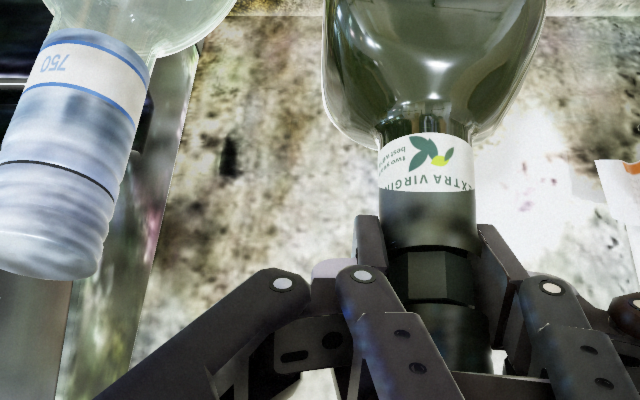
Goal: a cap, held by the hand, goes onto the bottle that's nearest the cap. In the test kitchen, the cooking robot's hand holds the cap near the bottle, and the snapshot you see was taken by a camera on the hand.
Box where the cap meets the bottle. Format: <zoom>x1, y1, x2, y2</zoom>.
<zoom>350, 230, 510, 390</zoom>
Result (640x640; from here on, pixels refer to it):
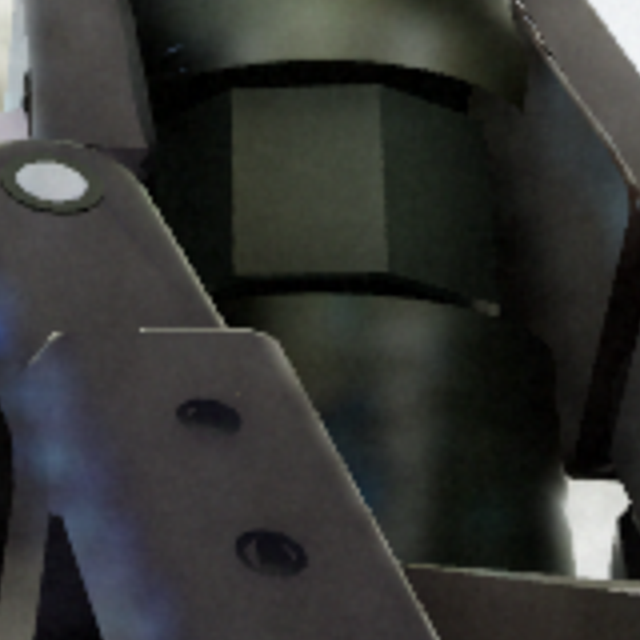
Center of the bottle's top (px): (321, 329)
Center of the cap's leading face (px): (319, 364)
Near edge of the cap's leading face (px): (317, 292)
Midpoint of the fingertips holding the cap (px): (282, 66)
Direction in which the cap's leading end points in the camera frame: [0.06, -0.88, 0.48]
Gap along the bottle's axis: 3 mm
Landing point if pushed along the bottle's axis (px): (318, 315)
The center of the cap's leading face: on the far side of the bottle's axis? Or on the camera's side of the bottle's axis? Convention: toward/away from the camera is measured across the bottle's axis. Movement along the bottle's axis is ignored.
Camera's side
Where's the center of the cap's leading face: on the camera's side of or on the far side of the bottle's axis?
Camera's side
